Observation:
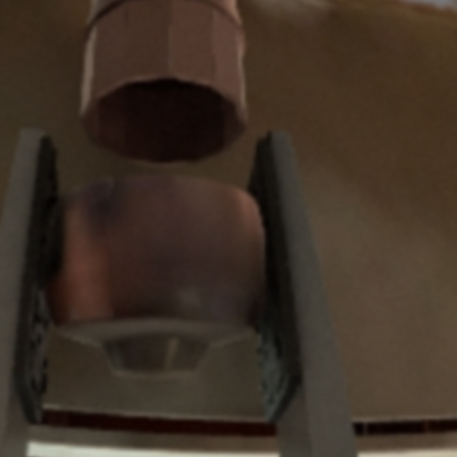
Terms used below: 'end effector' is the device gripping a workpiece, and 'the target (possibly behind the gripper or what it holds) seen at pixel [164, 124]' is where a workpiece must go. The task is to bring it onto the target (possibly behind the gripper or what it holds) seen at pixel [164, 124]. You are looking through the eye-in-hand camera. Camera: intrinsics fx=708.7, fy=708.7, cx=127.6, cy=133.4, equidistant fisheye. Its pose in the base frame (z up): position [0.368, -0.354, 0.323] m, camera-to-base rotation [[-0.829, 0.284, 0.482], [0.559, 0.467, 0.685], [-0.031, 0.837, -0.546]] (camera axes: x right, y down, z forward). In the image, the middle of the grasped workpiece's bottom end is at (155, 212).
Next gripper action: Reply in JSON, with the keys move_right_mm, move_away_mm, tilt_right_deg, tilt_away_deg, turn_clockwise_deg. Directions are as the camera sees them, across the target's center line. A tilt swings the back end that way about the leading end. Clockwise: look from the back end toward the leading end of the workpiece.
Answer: {"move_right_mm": 1.6, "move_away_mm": 1.9, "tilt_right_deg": 0, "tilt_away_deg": -8, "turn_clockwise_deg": 0}
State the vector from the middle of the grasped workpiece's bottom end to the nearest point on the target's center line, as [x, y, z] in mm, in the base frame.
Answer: [-0.3, 2.5, 0.0]
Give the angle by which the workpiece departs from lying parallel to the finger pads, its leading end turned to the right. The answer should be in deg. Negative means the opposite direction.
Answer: 0
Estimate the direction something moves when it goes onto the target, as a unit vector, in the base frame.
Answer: [0.00, 0.00, -1.00]
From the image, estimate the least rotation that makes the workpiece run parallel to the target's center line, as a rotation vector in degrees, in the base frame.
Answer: [7, -4, 0]
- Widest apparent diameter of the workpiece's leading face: 204 px
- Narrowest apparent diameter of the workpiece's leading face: 68 px
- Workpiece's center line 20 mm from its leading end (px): (154, 316)
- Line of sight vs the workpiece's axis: 71°
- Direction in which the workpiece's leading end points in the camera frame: [0.02, -0.90, 0.43]
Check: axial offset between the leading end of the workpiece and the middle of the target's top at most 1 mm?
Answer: No
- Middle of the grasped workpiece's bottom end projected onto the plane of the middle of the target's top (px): (156, 119)
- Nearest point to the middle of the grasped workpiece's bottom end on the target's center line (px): (163, 217)
